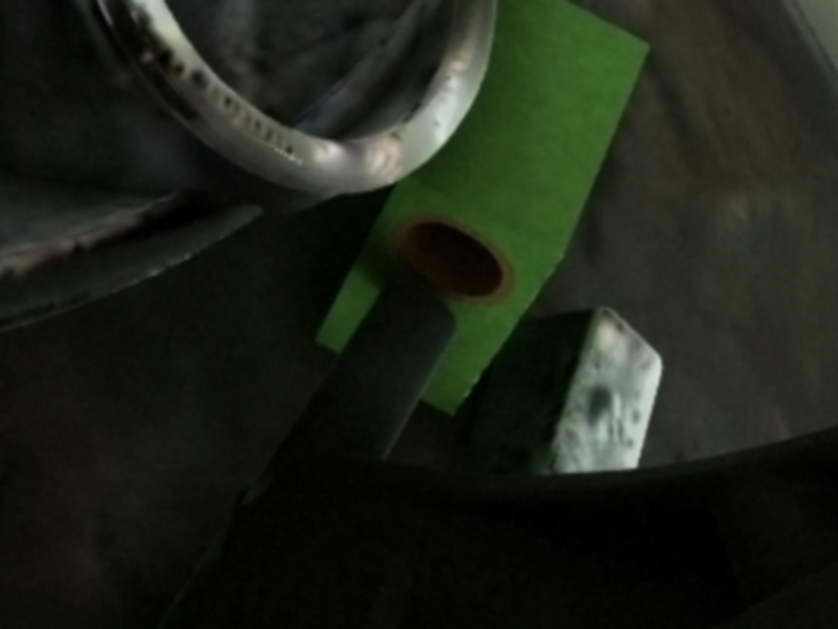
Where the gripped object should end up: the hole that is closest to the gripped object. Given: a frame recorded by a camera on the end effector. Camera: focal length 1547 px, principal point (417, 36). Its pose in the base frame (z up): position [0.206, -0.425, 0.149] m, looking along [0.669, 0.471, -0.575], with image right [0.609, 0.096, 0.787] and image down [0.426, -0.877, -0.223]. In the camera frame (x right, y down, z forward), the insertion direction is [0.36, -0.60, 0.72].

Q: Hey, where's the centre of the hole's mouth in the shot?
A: (452, 260)
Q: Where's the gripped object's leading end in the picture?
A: (423, 304)
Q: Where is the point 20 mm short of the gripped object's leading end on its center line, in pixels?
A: (352, 420)
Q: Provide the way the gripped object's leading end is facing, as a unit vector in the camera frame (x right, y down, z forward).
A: [0.45, -0.61, 0.66]
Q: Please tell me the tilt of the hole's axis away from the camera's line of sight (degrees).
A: 51°
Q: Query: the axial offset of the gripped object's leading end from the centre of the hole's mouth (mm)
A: 1.3 mm
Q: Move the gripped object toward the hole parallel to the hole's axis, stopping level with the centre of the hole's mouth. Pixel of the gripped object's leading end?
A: (427, 297)
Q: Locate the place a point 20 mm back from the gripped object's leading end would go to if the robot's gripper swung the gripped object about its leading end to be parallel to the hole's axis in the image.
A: (366, 420)
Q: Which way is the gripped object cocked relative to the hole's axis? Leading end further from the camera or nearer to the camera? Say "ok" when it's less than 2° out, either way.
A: nearer
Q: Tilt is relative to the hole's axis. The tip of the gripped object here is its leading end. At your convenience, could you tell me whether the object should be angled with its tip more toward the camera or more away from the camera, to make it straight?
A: Away
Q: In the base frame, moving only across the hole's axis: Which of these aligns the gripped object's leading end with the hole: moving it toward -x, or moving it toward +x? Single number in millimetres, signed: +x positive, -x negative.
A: -4.9
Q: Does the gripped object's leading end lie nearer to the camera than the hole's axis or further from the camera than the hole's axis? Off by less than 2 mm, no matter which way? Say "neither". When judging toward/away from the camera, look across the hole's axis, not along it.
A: further
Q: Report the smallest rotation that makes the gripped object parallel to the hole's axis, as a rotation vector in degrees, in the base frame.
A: [-6, 3, 1]
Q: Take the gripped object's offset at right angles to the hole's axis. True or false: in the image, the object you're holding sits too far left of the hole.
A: True
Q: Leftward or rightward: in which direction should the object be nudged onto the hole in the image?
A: Rightward
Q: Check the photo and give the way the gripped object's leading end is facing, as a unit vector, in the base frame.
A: [0.45, 0.89, 0.11]
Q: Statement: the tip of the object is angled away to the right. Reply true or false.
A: true
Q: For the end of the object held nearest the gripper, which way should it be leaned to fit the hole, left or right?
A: right
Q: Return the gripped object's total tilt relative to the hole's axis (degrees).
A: 6°
